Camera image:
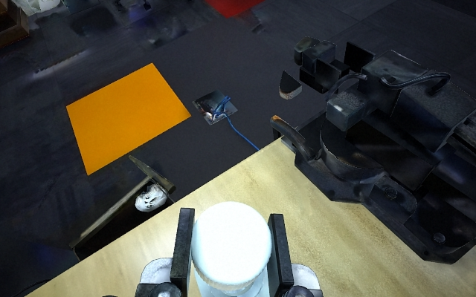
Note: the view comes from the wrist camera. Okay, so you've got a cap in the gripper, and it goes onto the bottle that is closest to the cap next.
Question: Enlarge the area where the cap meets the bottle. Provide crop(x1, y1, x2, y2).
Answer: crop(160, 157, 300, 297)
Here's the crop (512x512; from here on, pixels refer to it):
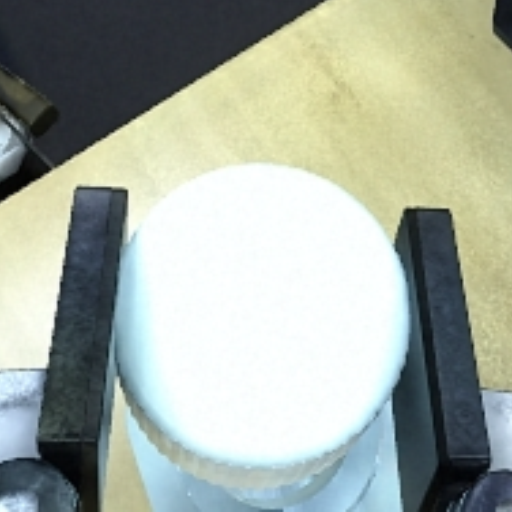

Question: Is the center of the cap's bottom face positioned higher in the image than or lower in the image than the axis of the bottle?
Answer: higher

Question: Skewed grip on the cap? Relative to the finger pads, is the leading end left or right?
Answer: right

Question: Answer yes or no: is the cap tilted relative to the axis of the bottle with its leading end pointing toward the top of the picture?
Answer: yes

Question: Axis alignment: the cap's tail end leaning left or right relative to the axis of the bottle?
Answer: right

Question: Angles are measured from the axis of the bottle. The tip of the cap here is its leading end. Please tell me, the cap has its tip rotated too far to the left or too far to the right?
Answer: Too far to the left.

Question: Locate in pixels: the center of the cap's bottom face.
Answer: (254, 338)

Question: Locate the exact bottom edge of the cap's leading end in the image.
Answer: (251, 491)

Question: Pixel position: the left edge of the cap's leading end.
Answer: (115, 337)

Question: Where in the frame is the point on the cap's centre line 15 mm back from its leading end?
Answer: (260, 312)

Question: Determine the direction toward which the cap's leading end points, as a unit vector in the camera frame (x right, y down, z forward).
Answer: [-0.08, 0.53, 0.84]

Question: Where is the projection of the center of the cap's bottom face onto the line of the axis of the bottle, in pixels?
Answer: (221, 359)

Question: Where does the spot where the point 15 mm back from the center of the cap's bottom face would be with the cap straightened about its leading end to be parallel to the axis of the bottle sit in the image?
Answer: (232, 308)

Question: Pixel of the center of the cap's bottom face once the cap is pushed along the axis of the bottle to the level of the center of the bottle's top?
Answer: (291, 391)
